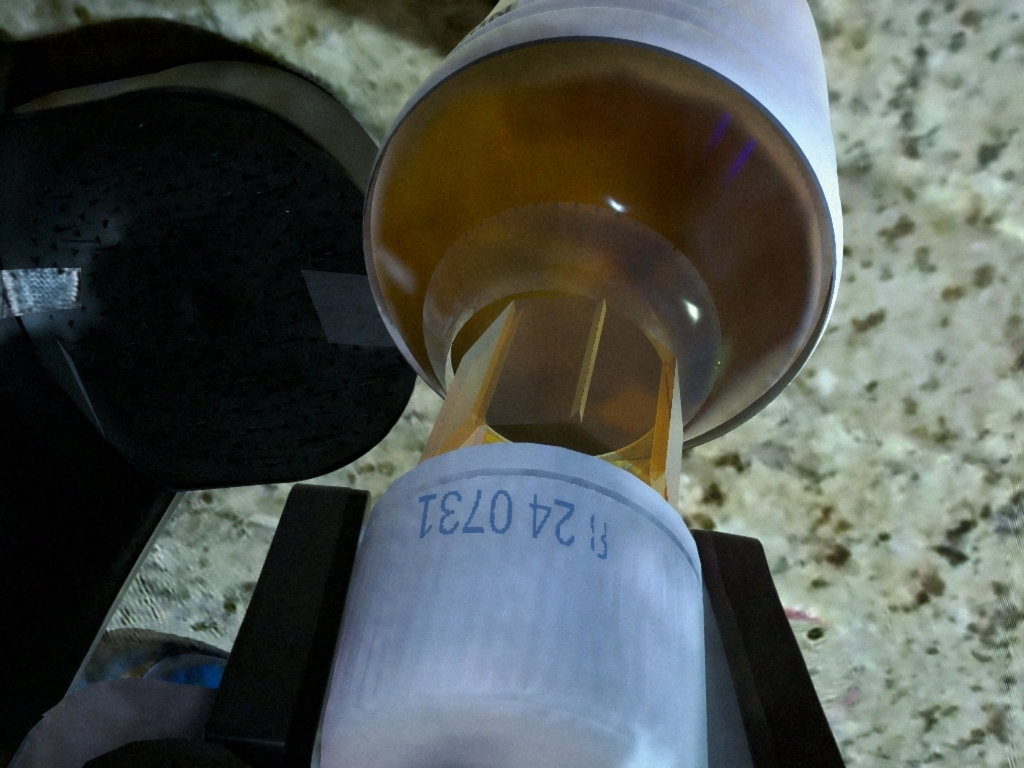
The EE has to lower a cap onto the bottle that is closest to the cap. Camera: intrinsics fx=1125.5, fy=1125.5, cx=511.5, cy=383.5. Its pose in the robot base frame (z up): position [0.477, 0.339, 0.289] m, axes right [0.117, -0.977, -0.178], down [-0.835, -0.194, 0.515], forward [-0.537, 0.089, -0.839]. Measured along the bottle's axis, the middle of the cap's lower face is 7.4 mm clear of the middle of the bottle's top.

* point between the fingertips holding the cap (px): (511, 590)
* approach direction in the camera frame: [0.18, -0.51, 0.84]
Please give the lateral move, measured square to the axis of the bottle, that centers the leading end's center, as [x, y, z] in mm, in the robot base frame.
[0.1, 0.0, 0.0]
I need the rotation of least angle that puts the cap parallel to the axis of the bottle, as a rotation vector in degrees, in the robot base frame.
[-5, 6, 0]
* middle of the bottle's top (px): (542, 517)
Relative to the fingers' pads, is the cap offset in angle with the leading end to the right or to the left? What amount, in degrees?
right, 4°
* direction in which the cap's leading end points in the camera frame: [0.11, -0.62, 0.78]
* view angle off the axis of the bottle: 39°
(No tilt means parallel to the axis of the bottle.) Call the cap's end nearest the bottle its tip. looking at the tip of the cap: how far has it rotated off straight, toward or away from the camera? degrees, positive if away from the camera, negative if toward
-6°
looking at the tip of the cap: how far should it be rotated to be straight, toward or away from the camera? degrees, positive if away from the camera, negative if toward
+6°
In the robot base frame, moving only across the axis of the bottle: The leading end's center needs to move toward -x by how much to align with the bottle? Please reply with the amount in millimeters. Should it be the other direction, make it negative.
-0.1
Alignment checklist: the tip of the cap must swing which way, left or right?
right
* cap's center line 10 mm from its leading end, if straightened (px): (509, 649)
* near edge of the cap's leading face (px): (563, 445)
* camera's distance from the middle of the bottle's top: 10.8 cm
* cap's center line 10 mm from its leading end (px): (518, 660)
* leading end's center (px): (529, 569)
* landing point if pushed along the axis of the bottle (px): (542, 518)
